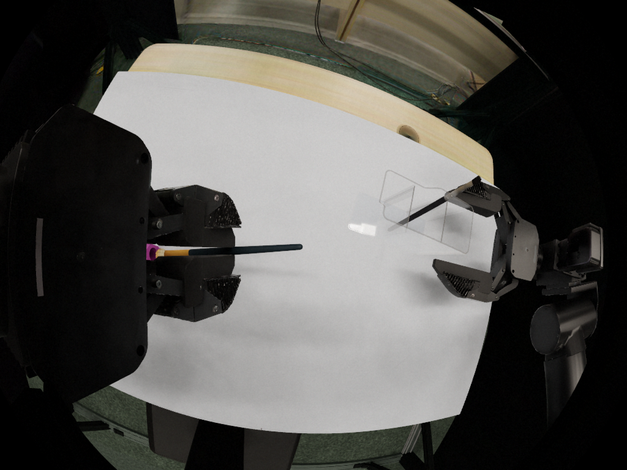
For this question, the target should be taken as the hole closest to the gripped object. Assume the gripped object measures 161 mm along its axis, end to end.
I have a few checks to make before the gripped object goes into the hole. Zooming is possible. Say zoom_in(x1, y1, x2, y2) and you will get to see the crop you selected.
zoom_in(110, 230, 210, 330)
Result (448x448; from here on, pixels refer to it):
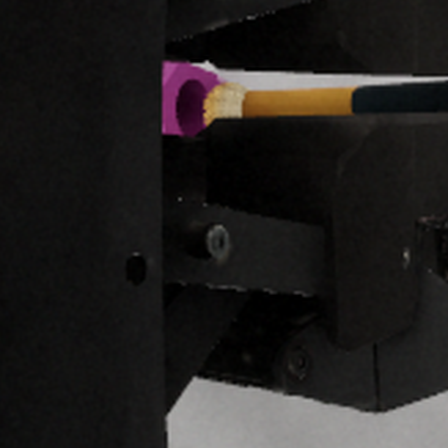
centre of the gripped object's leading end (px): x=210, y=109
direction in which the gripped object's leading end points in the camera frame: [-0.97, 0.07, 0.22]
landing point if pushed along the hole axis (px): x=204, y=110
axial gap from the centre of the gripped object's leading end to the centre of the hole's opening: 2.3 mm
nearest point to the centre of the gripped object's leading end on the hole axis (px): x=198, y=108
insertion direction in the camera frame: [-0.97, 0.08, 0.23]
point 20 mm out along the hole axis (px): x=245, y=106
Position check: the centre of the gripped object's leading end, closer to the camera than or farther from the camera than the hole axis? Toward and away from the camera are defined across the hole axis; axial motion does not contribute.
farther
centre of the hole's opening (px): x=193, y=109
